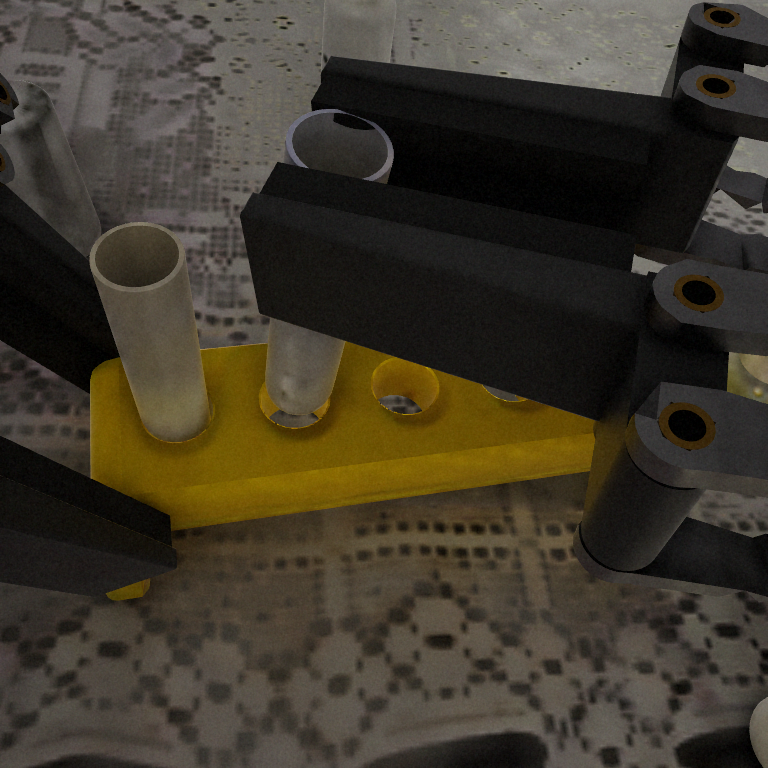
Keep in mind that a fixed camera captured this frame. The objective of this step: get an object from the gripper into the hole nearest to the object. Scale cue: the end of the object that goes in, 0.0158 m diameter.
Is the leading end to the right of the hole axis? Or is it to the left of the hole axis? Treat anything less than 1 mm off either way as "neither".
neither
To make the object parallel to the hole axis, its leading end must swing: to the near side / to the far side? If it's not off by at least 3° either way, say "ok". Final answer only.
ok
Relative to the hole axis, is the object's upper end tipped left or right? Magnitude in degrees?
Right, 4°
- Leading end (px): (297, 393)
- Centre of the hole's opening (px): (294, 397)
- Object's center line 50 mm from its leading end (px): (321, 255)
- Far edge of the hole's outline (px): (295, 369)
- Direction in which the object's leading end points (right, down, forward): [-0.18, 0.52, 0.84]
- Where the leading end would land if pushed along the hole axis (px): (297, 396)
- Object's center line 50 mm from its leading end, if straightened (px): (302, 249)
